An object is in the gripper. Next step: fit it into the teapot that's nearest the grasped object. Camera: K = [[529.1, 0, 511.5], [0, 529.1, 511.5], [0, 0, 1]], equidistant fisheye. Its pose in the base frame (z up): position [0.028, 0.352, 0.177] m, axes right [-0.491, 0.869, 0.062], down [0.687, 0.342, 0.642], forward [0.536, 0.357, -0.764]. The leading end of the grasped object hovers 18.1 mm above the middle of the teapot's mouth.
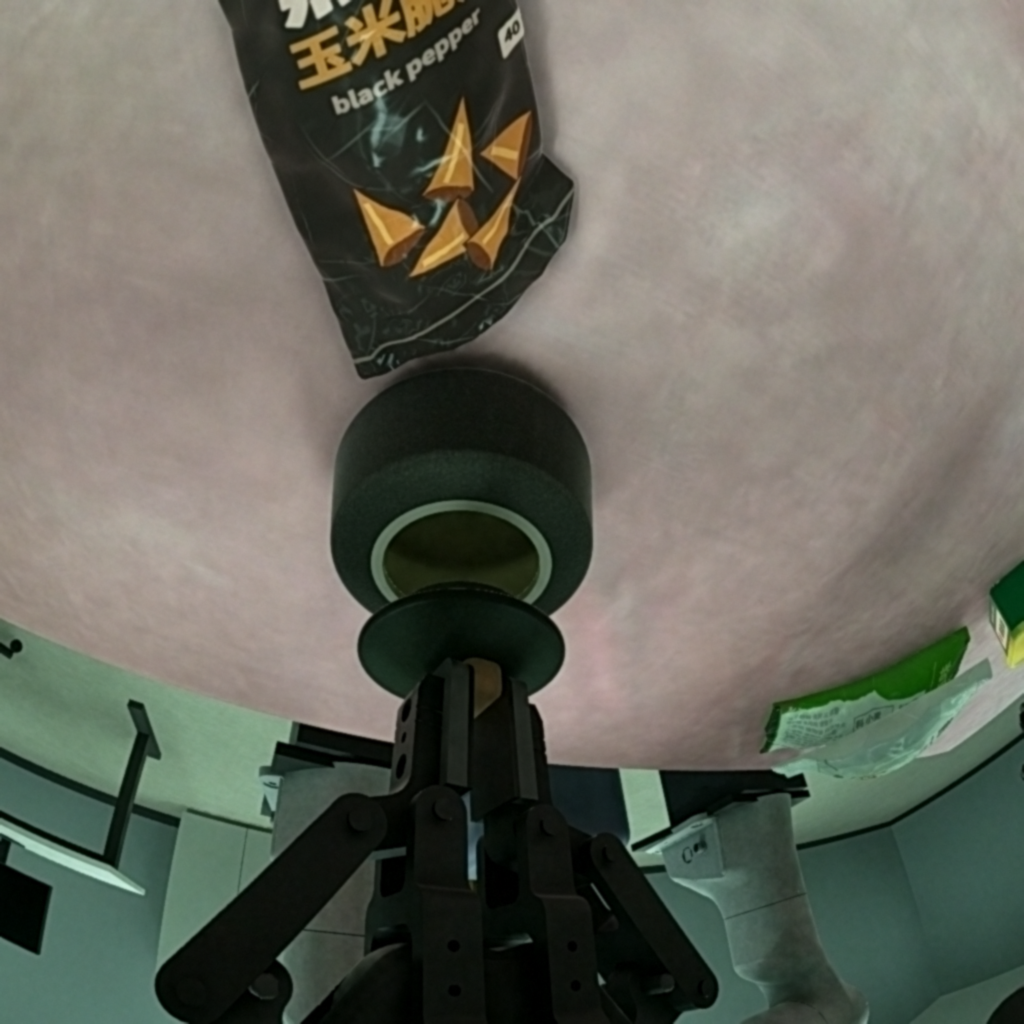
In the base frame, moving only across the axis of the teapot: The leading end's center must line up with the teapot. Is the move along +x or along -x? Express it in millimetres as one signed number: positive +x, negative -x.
-5
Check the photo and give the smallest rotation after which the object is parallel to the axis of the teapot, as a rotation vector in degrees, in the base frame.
[0, -1, 0]
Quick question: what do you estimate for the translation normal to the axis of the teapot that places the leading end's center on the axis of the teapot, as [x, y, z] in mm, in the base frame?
[-4.5, -2.3, 0.0]
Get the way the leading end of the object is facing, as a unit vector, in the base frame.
[-0.02, 0.00, -1.00]
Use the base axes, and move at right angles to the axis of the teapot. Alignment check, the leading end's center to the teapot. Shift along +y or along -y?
-y
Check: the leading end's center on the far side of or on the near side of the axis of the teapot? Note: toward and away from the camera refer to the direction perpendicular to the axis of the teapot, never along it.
far side
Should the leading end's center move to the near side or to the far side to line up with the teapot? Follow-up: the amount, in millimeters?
near side, 5 mm
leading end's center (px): (461, 626)
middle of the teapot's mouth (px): (461, 571)
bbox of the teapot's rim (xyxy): [382, 510, 539, 620]
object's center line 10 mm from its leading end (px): (461, 653)
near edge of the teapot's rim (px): (462, 510)
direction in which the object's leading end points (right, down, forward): [-0.05, -0.65, 0.76]
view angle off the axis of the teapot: 46 deg
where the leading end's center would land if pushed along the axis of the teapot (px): (461, 582)
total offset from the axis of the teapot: 5 mm
